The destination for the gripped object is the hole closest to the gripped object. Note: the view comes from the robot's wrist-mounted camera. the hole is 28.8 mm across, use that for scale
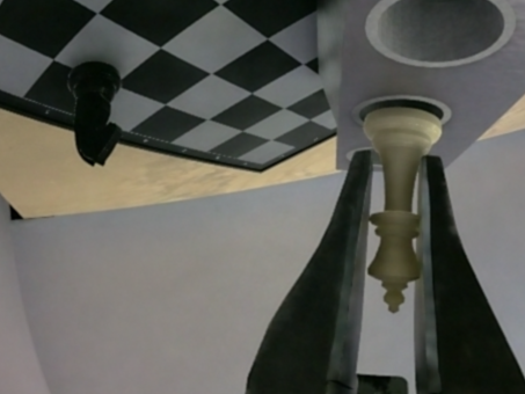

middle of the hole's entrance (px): (401, 116)
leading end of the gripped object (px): (402, 123)
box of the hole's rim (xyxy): [358, 98, 443, 130]
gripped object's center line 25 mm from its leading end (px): (398, 196)
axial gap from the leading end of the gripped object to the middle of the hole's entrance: 2.6 mm
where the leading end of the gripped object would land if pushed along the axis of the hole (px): (402, 115)

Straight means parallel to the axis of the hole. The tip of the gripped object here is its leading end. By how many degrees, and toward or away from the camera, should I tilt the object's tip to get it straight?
2.0 degrees, toward the camera.

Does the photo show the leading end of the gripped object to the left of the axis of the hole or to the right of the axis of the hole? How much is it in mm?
right, 0.4 mm

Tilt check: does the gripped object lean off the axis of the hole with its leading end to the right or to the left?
right

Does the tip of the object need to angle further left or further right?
Further left
